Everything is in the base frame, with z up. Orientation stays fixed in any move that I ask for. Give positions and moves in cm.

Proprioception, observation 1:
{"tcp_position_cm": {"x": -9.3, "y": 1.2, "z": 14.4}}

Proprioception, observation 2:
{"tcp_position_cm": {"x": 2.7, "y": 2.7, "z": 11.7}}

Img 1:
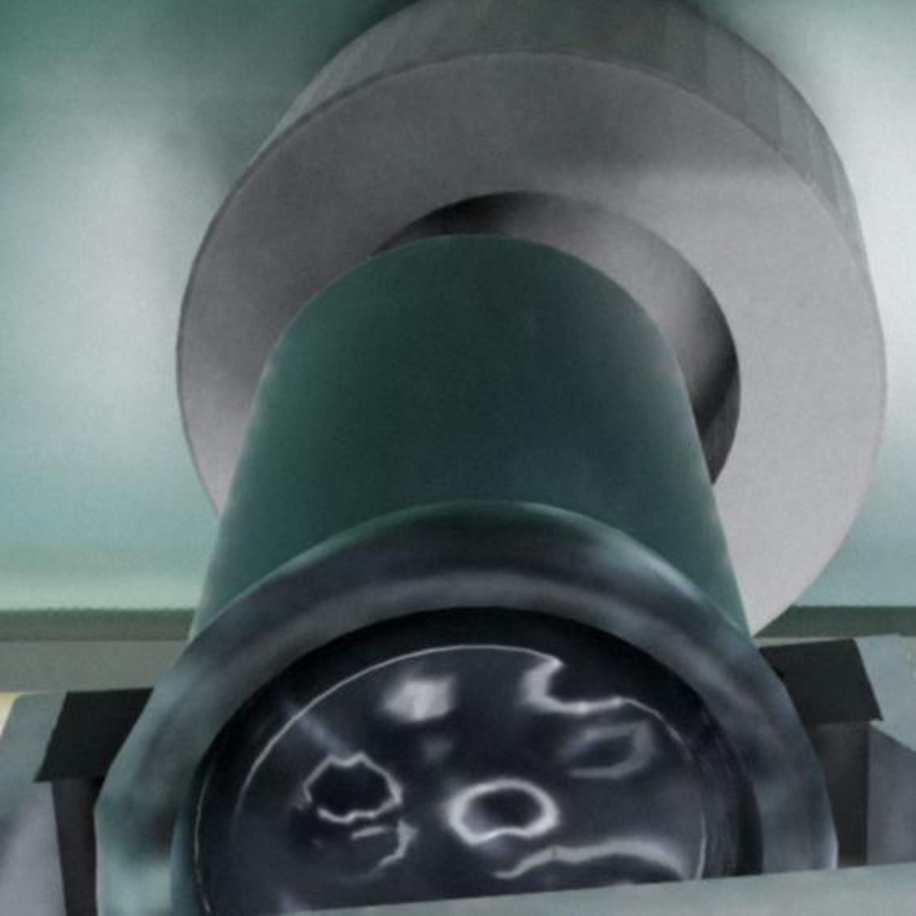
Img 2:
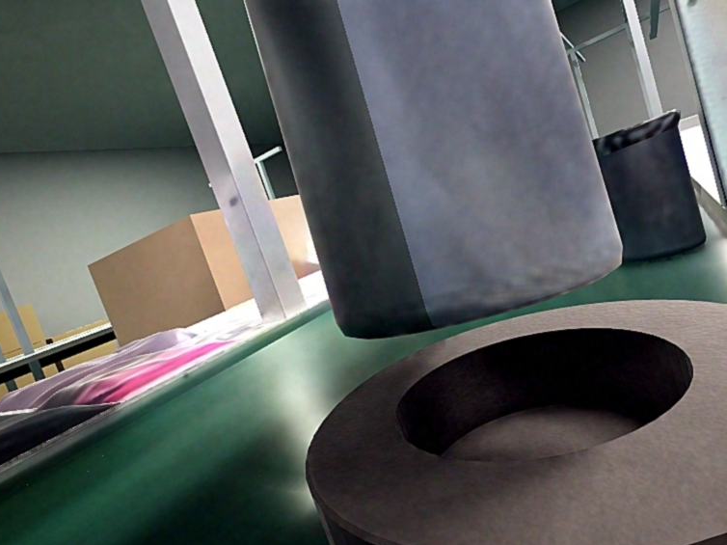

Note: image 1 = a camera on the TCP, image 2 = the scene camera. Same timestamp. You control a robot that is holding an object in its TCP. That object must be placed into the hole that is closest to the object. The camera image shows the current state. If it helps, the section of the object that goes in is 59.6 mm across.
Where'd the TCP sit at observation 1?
{"x": -9.3, "y": 1.2, "z": 14.4}
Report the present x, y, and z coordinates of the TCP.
{"x": 2.7, "y": 2.7, "z": 11.7}
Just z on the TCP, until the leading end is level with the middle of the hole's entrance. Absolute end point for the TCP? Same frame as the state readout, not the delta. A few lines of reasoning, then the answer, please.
Now at {"x": 2.7, "y": 2.7, "z": 11.7}
Move by {"x": 0.0, "y": 0.0, "z": -2.2}
x: 2.7 + 0.0 = 2.7
y: 2.7 + 0.0 = 2.7
z: 11.7 - 2.2 = 9.5
=> {"x": 2.7, "y": 2.7, "z": 9.5}
